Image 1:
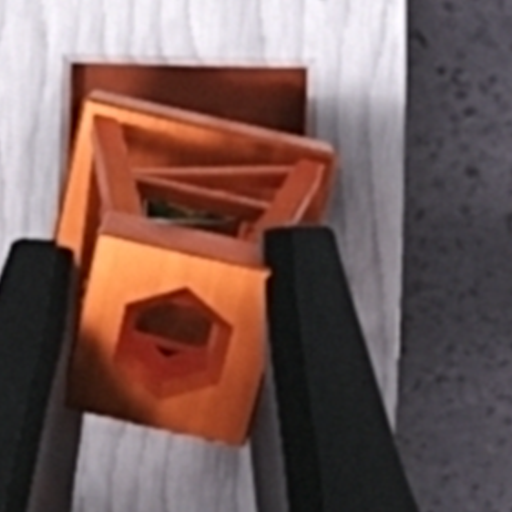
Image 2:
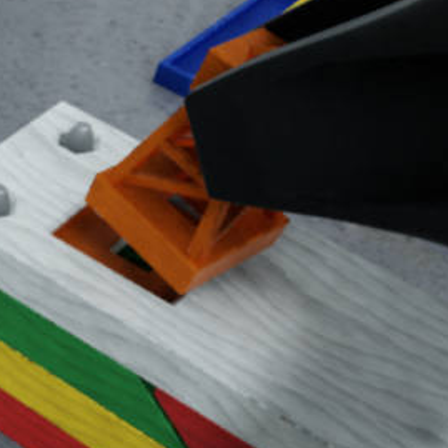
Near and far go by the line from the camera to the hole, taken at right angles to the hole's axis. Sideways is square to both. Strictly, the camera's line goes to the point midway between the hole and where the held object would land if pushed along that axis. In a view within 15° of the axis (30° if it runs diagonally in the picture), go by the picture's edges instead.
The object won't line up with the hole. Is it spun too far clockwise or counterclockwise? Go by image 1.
It's spun 11.7° too far clockwise.
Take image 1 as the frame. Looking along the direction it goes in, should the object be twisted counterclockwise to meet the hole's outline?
Yes.
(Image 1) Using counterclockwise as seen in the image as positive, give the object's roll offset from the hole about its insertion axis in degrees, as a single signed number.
-11.7
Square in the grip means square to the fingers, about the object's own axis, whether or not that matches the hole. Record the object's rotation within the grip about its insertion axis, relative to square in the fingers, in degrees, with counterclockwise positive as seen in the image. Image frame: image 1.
-12.2°
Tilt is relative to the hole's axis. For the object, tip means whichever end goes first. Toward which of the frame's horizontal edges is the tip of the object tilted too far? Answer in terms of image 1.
Toward the top edge
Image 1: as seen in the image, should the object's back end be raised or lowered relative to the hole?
it should be raised.
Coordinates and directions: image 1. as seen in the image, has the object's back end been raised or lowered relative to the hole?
it's been lowered.
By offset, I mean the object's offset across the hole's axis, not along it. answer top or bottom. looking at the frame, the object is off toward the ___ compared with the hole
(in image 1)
bottom
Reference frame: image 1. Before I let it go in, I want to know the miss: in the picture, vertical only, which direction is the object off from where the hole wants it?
Down
